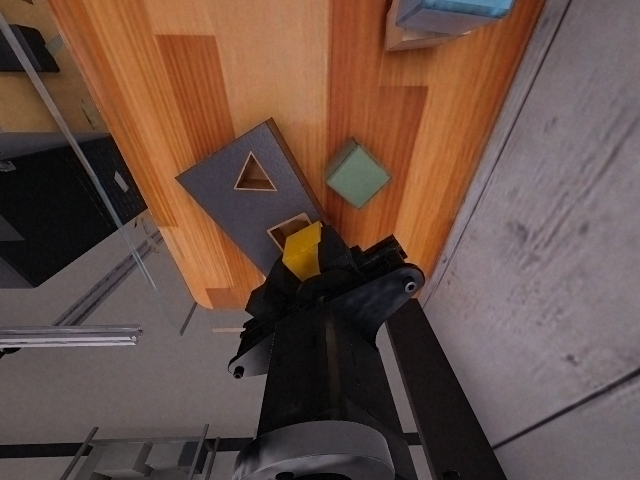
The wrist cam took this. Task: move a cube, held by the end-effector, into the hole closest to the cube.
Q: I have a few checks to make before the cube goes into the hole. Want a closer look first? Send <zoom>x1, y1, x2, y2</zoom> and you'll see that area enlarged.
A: <zoom>240, 170, 360, 290</zoom>
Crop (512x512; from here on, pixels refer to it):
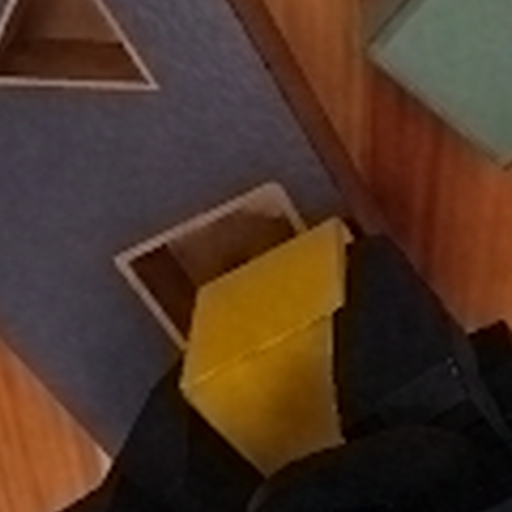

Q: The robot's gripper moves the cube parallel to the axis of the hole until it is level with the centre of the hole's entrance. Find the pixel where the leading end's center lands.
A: (307, 300)

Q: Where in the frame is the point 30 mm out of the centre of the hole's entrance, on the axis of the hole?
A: (227, 404)

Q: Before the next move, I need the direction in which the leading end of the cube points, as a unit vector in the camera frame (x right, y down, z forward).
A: [-0.05, -0.50, 0.87]

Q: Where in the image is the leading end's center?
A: (307, 313)

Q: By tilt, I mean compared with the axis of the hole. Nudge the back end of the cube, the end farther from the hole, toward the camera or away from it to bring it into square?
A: Away from it

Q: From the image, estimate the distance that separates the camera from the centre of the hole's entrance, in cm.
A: 16.3 cm

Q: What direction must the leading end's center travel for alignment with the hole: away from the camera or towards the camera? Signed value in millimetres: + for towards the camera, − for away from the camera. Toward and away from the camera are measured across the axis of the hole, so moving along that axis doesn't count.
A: 1

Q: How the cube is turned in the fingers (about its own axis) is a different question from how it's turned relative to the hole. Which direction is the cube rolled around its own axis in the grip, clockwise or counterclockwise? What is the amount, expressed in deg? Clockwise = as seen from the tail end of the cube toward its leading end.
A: 7.0 degrees clockwise

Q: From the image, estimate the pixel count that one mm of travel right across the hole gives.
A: 5.7

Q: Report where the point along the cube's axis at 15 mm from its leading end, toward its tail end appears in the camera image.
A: (308, 361)

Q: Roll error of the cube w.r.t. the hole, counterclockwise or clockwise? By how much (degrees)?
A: 2.0 degrees counterclockwise

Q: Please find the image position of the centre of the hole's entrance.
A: (240, 291)

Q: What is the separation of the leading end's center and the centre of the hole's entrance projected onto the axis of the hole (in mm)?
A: 4

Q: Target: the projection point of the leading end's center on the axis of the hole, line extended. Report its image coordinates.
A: (239, 304)
